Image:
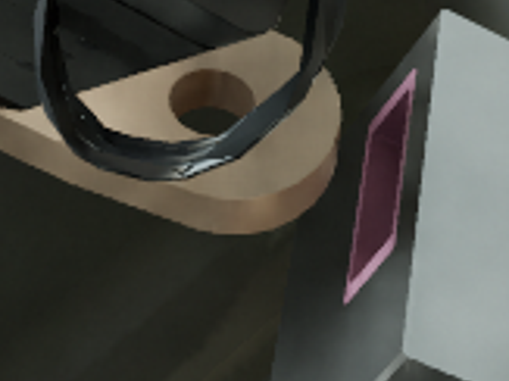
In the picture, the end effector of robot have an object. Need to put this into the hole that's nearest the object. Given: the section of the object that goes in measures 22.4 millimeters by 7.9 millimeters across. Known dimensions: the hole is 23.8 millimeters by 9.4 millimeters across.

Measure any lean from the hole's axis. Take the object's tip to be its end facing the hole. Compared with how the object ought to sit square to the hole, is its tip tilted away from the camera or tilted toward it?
Toward it
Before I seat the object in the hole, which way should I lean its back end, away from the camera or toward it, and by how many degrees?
Toward the camera, by 21 degrees.
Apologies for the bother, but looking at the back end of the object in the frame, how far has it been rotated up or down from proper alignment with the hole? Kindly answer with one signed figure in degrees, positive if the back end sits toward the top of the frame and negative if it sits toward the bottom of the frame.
-7°
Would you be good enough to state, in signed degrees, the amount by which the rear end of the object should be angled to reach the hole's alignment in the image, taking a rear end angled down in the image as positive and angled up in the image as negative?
-7°
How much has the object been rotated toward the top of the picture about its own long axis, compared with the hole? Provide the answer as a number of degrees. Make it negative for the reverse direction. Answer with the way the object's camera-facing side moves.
-16
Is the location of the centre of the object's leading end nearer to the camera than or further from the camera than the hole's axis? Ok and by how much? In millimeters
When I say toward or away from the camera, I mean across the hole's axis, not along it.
4.4 mm nearer
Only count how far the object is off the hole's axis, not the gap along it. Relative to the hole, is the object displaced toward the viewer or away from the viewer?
Toward the viewer
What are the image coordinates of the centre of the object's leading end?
(333, 159)
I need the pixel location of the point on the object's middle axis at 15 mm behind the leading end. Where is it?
(198, 117)
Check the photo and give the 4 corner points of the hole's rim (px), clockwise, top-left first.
(410, 84), (391, 236), (349, 285), (371, 134)
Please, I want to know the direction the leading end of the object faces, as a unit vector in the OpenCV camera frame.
[0.95, 0.30, 0.09]
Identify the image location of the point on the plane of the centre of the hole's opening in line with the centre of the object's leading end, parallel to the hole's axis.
(392, 186)
